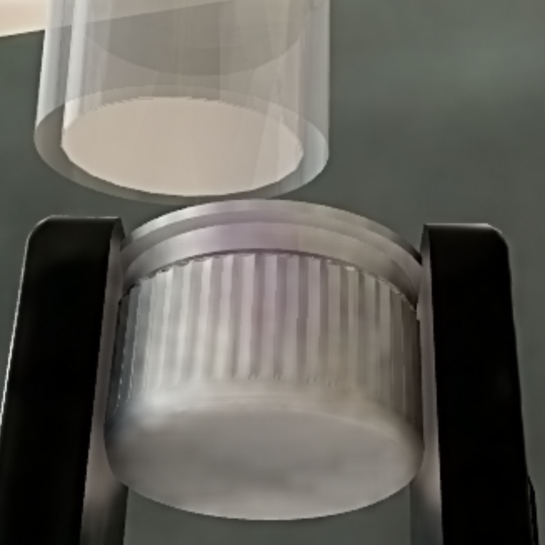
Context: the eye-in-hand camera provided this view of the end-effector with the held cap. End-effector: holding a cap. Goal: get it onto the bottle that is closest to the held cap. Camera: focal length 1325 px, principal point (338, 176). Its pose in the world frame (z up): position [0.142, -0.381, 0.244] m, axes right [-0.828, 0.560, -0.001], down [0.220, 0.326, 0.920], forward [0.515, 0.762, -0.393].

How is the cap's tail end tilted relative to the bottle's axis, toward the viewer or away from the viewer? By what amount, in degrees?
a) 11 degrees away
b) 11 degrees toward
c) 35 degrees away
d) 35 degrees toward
b

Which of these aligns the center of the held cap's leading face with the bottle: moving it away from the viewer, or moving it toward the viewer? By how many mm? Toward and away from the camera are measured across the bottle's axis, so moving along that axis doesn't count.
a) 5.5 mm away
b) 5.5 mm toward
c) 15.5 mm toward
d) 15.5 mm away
a

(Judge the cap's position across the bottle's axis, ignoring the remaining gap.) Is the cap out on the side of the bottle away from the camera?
No

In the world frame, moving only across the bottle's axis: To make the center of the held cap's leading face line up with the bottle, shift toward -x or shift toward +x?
+x

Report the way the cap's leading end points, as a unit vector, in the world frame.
[0.10, 0.16, -0.98]

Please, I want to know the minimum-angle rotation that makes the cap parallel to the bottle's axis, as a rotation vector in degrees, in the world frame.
[-9, 6, 0]

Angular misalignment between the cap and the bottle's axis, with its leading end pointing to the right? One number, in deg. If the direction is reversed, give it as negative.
1

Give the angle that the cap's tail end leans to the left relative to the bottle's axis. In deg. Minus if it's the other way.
1

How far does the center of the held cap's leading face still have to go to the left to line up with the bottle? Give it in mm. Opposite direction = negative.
8.0

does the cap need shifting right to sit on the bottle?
no

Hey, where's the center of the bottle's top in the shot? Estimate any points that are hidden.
(183, 151)

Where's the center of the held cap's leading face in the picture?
(269, 282)

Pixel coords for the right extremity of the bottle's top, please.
(304, 156)

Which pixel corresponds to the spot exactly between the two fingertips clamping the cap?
(269, 264)

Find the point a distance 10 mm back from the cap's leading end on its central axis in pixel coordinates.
(264, 391)

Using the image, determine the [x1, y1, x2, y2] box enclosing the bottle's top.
[61, 97, 303, 196]

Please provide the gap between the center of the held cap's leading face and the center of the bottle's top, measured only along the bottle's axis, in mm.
14.3 mm

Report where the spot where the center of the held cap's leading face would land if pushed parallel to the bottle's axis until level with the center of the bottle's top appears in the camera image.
(272, 129)
